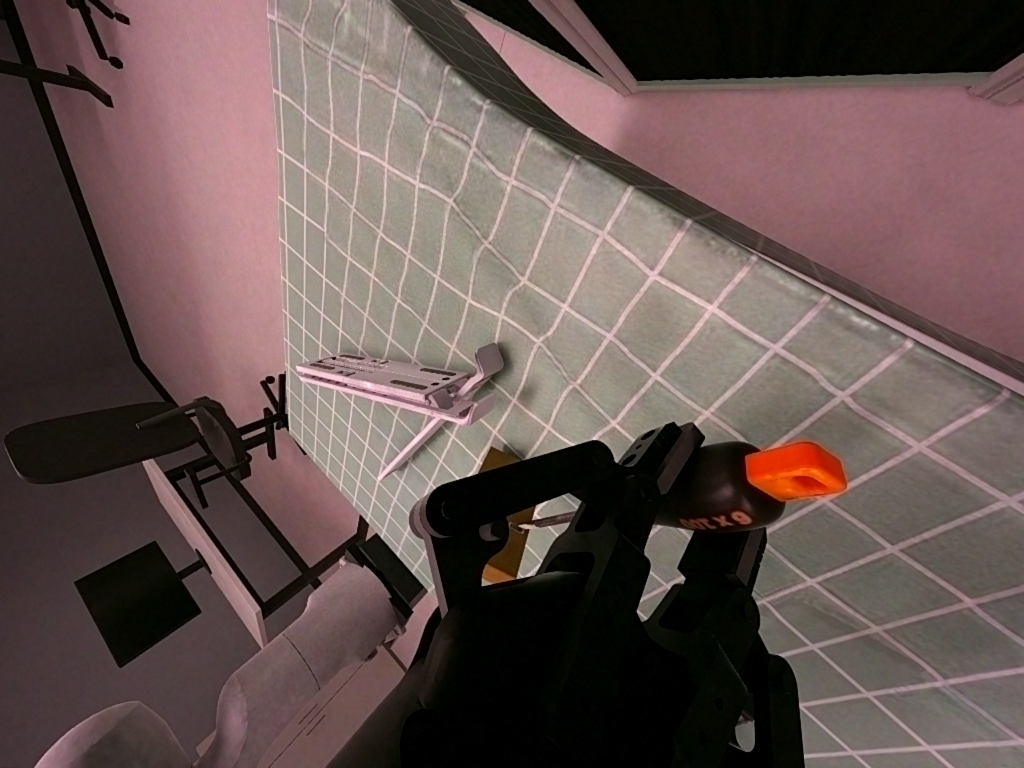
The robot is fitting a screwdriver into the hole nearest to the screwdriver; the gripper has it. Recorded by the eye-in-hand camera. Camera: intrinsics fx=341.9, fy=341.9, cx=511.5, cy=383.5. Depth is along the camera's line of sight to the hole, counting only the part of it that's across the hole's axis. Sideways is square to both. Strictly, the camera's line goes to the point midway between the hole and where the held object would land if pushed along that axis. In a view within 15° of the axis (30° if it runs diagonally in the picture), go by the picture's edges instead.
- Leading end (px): (521, 526)
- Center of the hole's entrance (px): (516, 527)
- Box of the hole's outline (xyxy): [509, 522, 523, 533]
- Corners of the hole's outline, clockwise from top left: (510, 522), (523, 528), (522, 533), (509, 527)
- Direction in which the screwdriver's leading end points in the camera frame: [-0.42, 0.42, 0.80]
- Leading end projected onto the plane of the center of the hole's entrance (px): (518, 531)
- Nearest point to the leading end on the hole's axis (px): (520, 522)
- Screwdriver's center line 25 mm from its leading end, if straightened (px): (534, 509)

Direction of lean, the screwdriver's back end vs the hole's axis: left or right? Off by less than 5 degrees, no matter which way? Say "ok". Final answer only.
Right

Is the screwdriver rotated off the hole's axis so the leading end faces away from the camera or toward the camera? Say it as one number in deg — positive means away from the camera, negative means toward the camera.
15

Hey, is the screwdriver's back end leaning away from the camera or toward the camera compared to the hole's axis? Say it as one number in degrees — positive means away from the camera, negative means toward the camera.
-15

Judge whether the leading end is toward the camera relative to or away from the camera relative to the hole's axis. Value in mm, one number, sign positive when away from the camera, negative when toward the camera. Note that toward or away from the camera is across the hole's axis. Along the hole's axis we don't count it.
-1.8

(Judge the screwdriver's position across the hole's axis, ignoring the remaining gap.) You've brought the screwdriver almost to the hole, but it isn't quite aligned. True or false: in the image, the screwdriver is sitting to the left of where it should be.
False

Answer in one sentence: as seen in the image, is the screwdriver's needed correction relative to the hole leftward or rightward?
Its needed correction is leftward.

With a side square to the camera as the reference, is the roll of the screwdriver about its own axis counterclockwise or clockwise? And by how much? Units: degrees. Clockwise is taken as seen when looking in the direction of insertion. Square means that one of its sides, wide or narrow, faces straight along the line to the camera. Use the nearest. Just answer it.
28 degrees clockwise

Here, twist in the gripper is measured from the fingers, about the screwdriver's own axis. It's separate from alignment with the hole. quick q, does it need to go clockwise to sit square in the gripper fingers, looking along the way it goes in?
yes
